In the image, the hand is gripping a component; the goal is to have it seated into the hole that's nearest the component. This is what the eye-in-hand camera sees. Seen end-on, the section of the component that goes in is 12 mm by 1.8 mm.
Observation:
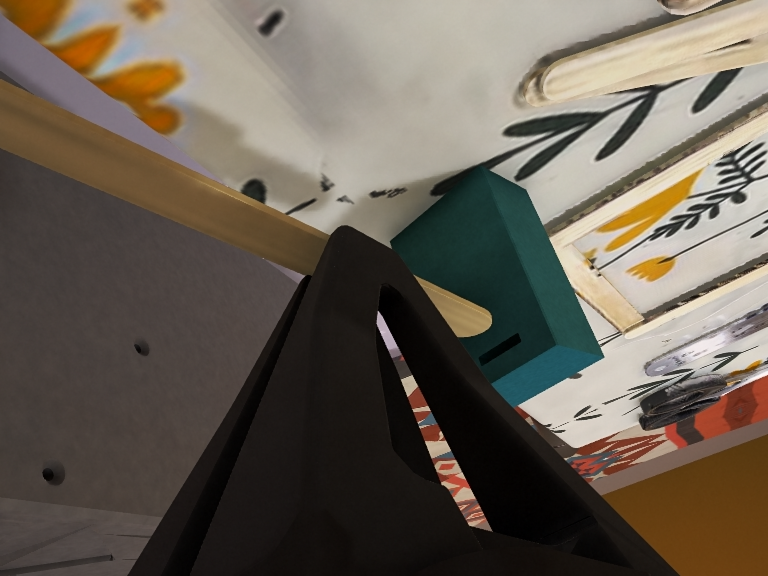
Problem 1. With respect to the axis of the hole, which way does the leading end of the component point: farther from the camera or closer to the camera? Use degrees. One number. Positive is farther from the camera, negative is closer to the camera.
-7
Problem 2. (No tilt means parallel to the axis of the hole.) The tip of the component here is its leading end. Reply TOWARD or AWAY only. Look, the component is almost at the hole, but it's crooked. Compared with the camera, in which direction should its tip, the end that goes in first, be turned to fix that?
AWAY
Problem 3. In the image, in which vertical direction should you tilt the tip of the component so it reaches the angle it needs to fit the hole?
Up
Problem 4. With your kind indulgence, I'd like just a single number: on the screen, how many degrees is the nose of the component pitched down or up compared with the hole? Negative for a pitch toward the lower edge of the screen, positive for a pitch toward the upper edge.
-7°
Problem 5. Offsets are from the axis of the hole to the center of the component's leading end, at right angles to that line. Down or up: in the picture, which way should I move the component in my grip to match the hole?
down
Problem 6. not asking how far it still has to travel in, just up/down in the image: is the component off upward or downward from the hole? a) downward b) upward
b
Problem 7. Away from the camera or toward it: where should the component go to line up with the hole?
Away from it
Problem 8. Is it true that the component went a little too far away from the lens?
No
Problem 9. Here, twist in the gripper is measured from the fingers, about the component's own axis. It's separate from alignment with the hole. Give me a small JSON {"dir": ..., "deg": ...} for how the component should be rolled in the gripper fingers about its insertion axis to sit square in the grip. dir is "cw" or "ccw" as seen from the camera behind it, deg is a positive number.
{"dir": "ccw", "deg": 11}
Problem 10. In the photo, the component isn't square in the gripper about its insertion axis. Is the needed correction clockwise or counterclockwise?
Counterclockwise
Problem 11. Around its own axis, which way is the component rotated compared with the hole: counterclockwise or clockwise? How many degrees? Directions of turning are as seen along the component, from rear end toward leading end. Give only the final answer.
Clockwise, 8 degrees
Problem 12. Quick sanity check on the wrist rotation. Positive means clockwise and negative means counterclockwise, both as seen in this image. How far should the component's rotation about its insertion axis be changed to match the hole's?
-8°
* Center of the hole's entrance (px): (499, 349)
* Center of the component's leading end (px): (482, 329)
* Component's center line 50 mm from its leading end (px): (301, 249)
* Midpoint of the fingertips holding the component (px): (349, 264)
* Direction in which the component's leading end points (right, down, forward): [0.75, 0.33, 0.57]
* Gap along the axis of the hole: 10 mm
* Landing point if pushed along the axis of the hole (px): (507, 336)
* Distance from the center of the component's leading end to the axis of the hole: 4 mm
